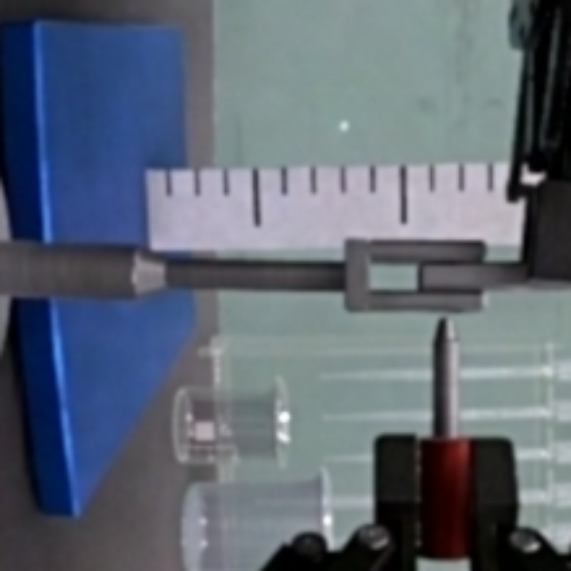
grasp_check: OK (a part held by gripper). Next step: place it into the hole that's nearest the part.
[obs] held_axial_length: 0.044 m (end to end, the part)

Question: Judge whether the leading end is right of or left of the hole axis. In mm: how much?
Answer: left, 0.3 mm
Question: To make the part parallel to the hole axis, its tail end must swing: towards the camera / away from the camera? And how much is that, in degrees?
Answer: 0.0°
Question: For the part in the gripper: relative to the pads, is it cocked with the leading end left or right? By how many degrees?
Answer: left, 0.1°
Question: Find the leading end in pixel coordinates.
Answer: (446, 317)
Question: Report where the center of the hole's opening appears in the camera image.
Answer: (447, 311)
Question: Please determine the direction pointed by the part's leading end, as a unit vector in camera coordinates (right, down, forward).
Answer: [0.01, -0.98, 0.19]
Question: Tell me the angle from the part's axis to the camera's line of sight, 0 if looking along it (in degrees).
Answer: 87.0°
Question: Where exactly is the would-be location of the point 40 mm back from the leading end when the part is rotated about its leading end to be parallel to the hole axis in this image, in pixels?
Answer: (444, 537)
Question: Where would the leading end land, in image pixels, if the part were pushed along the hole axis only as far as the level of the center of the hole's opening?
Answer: (446, 309)
